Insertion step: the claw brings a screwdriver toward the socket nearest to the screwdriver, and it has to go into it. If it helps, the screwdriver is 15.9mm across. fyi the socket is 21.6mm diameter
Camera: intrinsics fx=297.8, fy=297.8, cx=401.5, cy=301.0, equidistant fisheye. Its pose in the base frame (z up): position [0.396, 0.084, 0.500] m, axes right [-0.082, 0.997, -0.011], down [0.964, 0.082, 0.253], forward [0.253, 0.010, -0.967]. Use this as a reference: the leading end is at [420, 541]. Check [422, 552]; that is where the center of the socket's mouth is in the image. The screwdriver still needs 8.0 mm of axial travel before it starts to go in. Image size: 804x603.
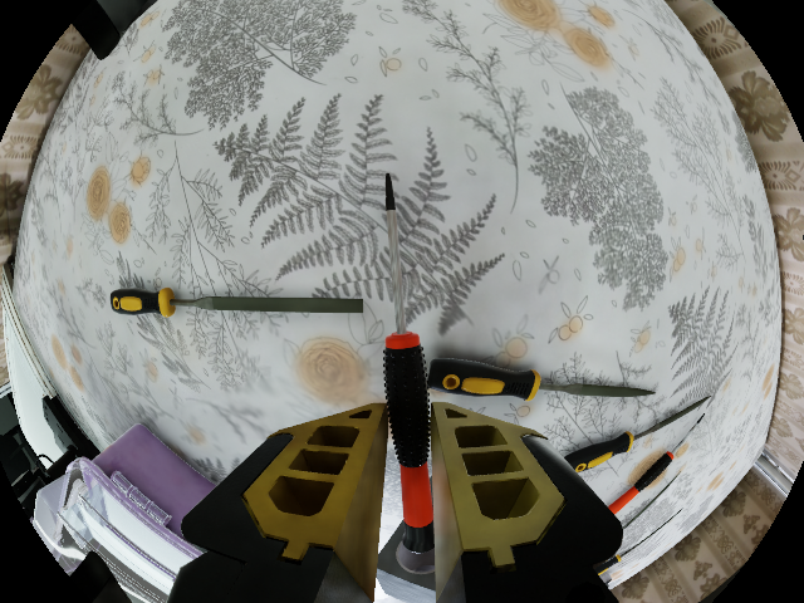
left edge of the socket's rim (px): [398, 555]
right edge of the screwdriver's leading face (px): [438, 538]
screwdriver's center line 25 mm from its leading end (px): [417, 504]
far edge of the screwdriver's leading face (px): [418, 529]
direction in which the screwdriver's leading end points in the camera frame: [0.09, 0.99, 0.09]
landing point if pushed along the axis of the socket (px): [422, 548]
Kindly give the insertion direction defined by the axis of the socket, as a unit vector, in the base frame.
[0.98, 0.19, 0.00]
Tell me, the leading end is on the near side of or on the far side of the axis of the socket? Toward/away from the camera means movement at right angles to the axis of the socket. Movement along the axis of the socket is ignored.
far side
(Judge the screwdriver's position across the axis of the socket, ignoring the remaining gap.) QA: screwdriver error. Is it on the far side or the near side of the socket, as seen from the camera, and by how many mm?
Far side, 1.9 mm
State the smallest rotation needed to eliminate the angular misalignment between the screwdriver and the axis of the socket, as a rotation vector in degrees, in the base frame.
[-2, 9, 1]
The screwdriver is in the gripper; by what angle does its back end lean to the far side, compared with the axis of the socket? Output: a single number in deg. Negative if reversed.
9.1
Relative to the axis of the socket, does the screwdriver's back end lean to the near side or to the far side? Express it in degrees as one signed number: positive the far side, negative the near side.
9.1
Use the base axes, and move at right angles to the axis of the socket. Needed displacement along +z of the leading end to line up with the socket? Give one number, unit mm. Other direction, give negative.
1.9
